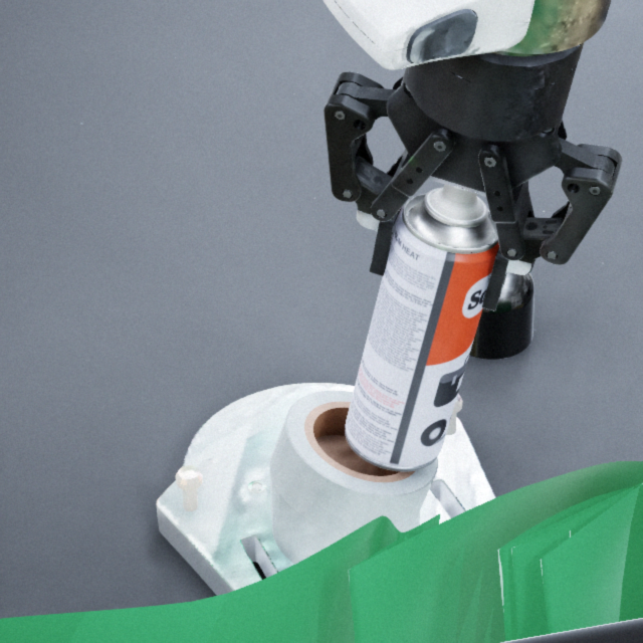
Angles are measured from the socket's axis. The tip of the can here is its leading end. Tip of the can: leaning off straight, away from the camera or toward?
Away

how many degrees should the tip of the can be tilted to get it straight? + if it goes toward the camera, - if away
+3°

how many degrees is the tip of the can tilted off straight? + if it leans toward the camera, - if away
-3°

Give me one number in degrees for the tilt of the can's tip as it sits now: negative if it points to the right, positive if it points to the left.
-6°

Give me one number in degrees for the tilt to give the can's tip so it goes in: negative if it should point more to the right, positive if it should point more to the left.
+6°

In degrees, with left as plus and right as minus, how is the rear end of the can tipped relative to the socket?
+6°

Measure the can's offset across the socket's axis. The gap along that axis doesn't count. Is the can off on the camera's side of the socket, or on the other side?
the other side

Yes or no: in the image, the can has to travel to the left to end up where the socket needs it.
Yes

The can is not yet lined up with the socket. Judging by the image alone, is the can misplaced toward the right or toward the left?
Toward the right

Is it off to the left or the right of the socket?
right
